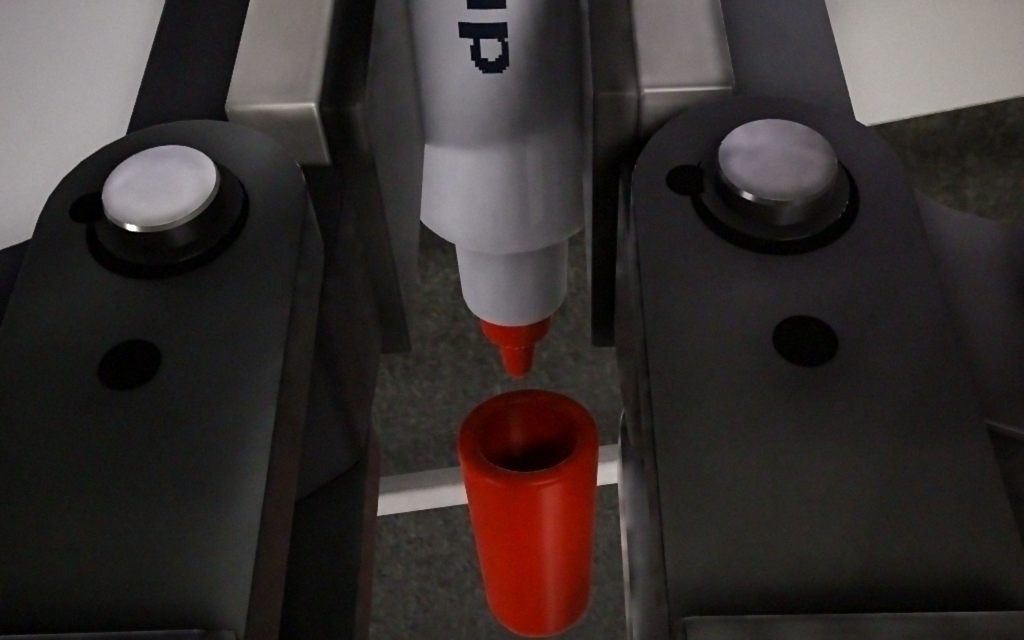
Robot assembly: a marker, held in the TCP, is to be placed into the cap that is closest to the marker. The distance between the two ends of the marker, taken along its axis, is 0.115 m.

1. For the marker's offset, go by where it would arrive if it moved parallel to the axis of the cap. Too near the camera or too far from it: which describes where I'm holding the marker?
Too near the camera.
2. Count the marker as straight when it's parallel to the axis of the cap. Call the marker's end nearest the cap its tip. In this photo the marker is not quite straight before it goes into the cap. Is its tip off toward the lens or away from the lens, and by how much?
Away from the lens, 7°
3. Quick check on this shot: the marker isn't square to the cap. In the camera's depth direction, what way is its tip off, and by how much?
Away from the camera, 7°
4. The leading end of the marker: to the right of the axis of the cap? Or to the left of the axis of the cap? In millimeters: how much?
0.4 mm left
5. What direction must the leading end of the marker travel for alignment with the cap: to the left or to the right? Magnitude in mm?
0.4 mm right
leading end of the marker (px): (519, 378)
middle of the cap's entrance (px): (527, 432)
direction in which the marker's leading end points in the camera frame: [0.04, 0.72, 0.70]
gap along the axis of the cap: 10.0 mm
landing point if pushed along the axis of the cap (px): (524, 448)
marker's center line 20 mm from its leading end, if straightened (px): (507, 215)
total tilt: 7°
